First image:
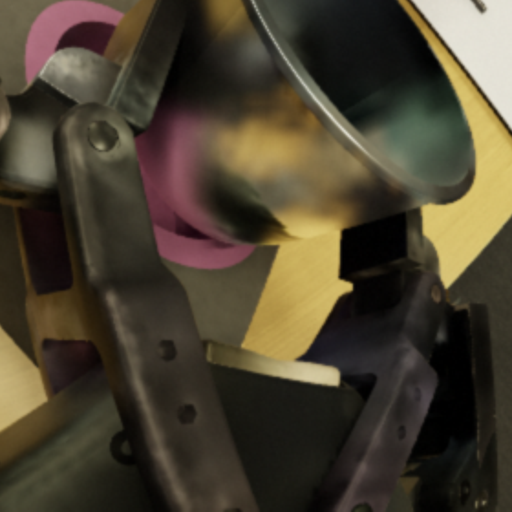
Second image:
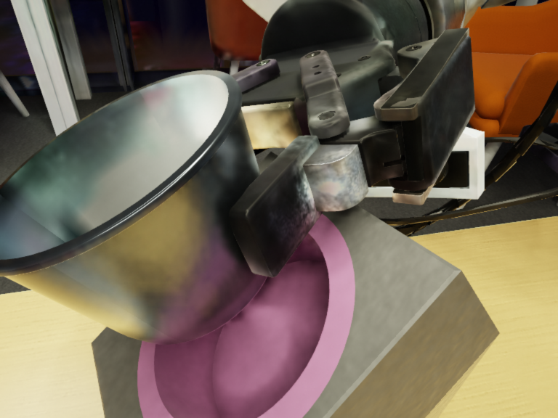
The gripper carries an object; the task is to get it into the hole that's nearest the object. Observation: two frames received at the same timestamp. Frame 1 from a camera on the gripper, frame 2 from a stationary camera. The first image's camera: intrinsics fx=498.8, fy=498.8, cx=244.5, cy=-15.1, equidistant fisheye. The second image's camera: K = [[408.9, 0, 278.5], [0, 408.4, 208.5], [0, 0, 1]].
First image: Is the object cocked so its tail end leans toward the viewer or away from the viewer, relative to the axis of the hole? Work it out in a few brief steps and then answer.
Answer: If it were straight, the object would be seen about 64° from end-on
It's seen about 51° from end-on
Its tail end leans 64 - 51 = 13° toward the viewer, so its leading end points away from the viewer
=> Toward

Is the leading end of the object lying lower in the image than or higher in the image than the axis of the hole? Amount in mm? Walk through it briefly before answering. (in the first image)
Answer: Leading end at [217, 146], hole at [159, 122]
Gap along the axis ≈ 10.4 mm
Pushed straight in, it lands at [190, 166]
Its miss has a component of 53.6 px toward the bottom of the picture
Scale that way ≈ 3.63 px/mm
Offset = 53.6 / 3.63 = 14.8 mm
=> Lower, 14.8 mm

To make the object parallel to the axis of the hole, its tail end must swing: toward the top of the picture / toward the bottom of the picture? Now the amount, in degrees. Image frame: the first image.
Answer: 0°

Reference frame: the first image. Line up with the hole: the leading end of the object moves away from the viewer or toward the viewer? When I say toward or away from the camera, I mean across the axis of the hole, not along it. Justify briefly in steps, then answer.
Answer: The first image: leading end at [217, 146], hole at [159, 122]
The second image: leading end at [201, 270], hole at [233, 311]
Let g be the gap along the axis, d the offset away from the first image's camera, and s the offset downward in the first image
s ≈ 14.8 mm
In the first image it looks 8.0 mm out along the axis: 0.87 g + 0.49 d - 0.03 s = 8.0
In the second image it looks -5.7 mm across the axis (down is positive): 0.95 d - 0.32 s = -5.7
Solving: g = 10.3 mm, d = -1.0 mm
=> Away

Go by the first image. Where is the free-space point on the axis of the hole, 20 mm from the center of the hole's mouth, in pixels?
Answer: [211, 81]

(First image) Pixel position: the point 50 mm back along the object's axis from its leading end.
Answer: [363, 39]

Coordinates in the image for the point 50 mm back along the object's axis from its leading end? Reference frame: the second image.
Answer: [109, 157]

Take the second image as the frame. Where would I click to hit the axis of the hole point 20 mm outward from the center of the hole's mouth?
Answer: [191, 285]

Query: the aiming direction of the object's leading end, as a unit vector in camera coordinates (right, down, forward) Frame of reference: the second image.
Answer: [0.38, 0.70, 0.60]

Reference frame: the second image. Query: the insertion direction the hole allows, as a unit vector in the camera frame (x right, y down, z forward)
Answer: [0.56, 0.55, 0.62]

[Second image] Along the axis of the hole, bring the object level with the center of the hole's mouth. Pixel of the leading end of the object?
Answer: [220, 283]
